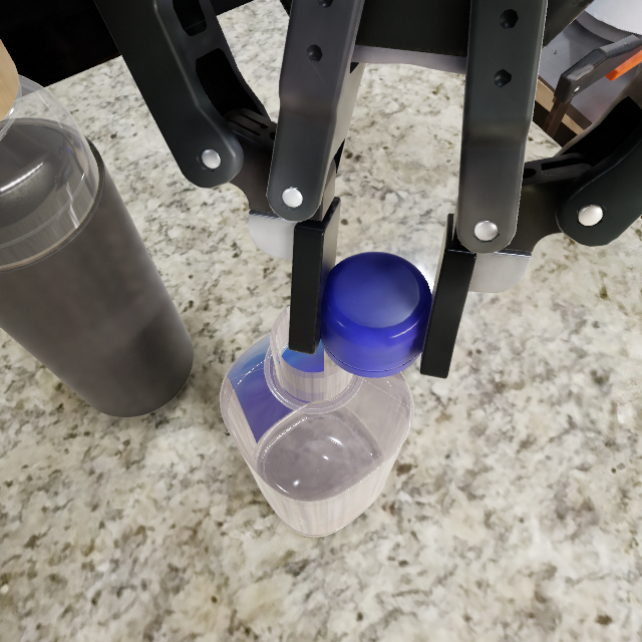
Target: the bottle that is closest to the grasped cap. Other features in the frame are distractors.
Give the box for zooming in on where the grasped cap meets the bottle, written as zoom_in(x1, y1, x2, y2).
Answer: zoom_in(140, 160, 510, 530)
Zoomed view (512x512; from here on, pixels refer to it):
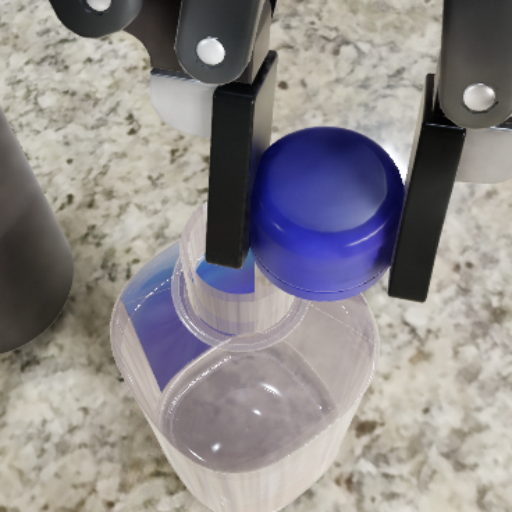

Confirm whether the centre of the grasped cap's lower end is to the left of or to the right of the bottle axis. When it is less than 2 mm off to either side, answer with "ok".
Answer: right

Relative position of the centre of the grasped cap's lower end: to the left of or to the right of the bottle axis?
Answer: right

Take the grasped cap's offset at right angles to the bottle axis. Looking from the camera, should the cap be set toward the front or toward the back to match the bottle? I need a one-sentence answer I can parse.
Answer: It should be set toward the front.

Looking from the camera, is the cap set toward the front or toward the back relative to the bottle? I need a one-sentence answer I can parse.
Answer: It is set toward the back.

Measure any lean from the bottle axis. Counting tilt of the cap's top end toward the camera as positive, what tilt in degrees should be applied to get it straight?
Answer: 4°

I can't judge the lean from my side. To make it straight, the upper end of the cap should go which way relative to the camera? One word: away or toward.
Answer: toward

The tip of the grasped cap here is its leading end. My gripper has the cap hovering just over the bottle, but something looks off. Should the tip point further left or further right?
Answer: Further left.

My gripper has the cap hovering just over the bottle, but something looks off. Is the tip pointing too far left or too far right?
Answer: Too far right.
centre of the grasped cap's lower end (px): x=322, y=235
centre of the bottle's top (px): x=240, y=245
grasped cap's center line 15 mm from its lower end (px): x=325, y=195
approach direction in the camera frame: [0.01, 0.45, 0.89]
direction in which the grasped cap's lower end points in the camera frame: [0.03, 0.51, 0.86]

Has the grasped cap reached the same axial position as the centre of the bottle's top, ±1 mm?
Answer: no
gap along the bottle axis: 4.2 mm
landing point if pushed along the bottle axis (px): x=320, y=244
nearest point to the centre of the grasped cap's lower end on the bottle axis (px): x=239, y=236
